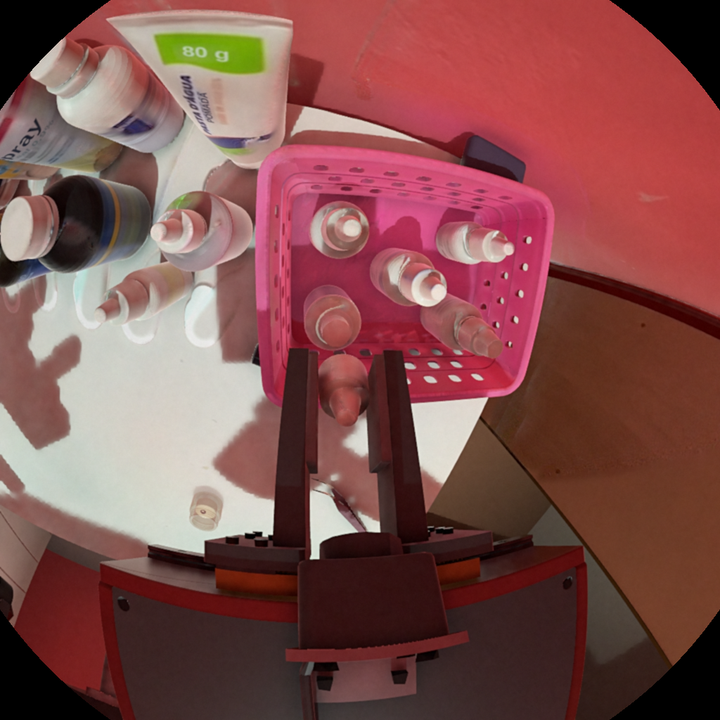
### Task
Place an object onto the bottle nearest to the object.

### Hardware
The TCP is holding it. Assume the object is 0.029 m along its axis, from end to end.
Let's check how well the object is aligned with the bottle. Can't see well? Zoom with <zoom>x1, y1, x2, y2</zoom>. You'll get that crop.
<zoom>270, 270, 430, 430</zoom>
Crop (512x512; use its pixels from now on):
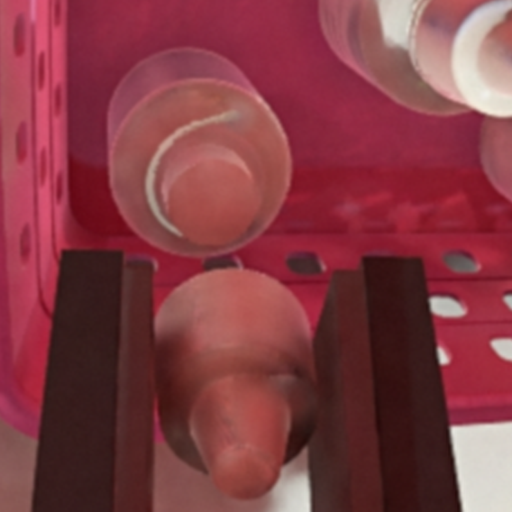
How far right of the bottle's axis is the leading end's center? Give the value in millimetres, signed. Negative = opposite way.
-3.4
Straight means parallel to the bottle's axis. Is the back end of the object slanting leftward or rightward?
It slants leftward.
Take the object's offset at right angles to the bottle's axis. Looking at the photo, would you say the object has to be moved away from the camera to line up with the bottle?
No
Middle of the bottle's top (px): (212, 203)
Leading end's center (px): (230, 340)
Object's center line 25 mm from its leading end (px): (243, 453)
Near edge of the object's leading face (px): (207, 270)
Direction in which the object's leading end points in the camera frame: [-0.10, -0.41, 0.91]
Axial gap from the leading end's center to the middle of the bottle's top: 28.3 mm
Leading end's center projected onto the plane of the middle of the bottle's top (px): (205, 256)
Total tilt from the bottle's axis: 4.6 degrees
